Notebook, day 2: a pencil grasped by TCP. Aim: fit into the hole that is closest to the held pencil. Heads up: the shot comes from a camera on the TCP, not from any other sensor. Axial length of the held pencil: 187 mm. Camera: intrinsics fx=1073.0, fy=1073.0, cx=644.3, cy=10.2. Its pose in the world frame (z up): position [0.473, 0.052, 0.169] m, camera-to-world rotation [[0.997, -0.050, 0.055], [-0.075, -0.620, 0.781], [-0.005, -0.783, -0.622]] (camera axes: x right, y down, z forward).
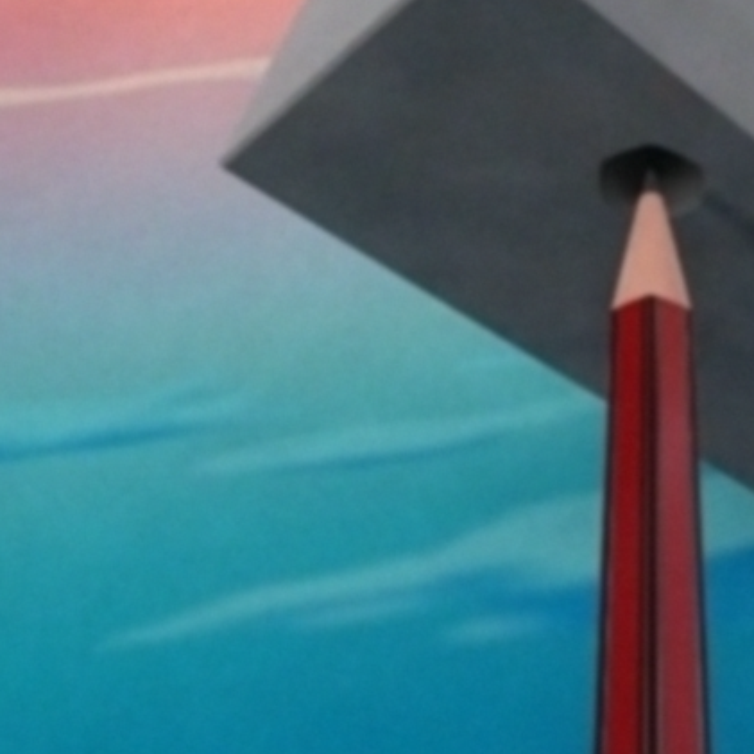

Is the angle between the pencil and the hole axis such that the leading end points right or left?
left

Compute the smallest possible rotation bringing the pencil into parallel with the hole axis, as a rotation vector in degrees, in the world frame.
[6, -1, -4]

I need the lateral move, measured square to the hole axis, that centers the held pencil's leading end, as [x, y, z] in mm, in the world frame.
[-0.1, 0.0, -4.1]

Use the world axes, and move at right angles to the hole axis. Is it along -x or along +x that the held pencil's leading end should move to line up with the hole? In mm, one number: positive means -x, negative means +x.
0

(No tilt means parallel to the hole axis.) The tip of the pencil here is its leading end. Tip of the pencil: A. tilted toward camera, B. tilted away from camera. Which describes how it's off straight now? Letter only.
B

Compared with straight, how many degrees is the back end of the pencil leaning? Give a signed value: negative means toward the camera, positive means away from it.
-7°

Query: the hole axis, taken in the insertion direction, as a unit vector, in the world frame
[0.15, 0.99, 0.00]

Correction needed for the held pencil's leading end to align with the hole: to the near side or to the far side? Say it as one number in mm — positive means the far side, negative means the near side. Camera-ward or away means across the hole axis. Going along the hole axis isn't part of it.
4

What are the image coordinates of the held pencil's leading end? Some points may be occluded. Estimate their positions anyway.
(651, 171)

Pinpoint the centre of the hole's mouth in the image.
(651, 184)

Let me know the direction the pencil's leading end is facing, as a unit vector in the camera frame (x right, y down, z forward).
[0.00, -0.53, 0.85]

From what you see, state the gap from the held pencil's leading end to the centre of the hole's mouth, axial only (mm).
2

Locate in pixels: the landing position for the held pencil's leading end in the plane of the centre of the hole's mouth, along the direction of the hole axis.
(652, 155)
